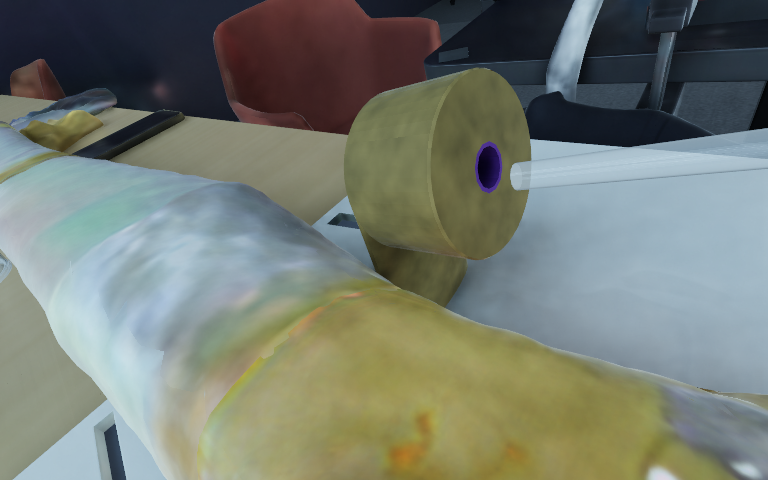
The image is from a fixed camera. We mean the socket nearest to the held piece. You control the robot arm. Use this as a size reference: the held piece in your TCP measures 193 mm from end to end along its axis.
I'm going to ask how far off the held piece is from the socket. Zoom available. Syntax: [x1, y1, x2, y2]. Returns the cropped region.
[430, 40, 680, 290]
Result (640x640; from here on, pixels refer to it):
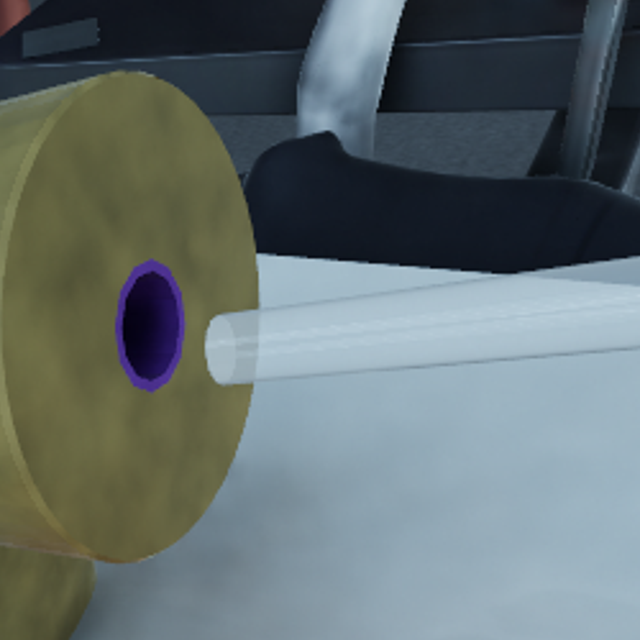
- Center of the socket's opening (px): (151, 326)
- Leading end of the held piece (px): (221, 350)
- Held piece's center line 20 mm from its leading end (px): (489, 319)
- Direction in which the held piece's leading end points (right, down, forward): [-0.72, -0.01, 0.69]
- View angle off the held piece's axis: 66 deg
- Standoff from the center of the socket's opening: 6 mm
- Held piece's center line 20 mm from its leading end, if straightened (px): (485, 343)
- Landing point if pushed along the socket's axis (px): (157, 351)
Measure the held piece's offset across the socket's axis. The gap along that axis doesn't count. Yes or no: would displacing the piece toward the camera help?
Yes
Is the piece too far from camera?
Yes
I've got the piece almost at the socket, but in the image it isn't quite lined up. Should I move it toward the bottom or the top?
top
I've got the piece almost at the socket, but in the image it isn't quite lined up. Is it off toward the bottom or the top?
bottom
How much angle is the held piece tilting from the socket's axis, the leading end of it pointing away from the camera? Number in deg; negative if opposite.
-3
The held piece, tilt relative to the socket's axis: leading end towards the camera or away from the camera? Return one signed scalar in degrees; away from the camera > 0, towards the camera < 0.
-3
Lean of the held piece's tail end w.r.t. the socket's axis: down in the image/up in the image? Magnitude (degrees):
Up, 5 deg
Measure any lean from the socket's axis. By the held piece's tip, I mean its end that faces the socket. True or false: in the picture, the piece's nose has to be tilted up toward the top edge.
True
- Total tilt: 6 deg
